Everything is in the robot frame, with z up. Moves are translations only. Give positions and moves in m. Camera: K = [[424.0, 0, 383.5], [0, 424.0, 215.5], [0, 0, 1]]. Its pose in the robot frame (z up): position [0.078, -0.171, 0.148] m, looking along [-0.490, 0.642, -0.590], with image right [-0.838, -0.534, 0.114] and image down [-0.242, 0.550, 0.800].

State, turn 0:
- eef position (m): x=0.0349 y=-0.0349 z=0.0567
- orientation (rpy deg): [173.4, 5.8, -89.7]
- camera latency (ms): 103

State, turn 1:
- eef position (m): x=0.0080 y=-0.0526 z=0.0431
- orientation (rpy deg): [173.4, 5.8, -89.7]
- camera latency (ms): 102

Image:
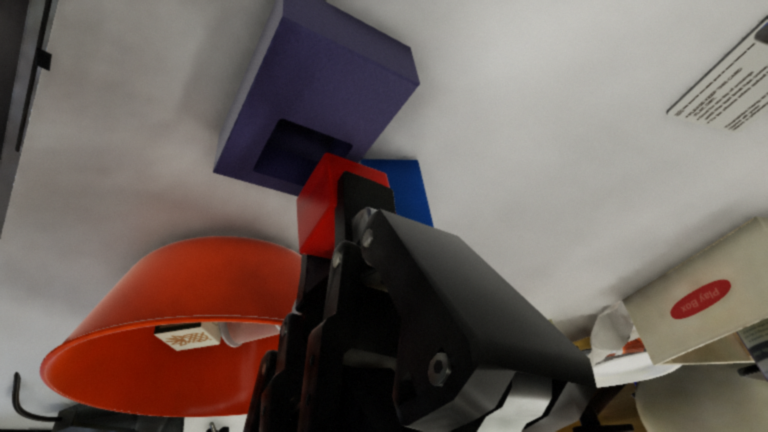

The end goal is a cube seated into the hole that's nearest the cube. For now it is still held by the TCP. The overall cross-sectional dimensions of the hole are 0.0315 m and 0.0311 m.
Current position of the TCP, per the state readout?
x=0.0080 y=-0.0526 z=0.0431

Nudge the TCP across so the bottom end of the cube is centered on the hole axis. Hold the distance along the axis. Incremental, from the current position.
x=0.0197 y=-0.0045 z=0.0000
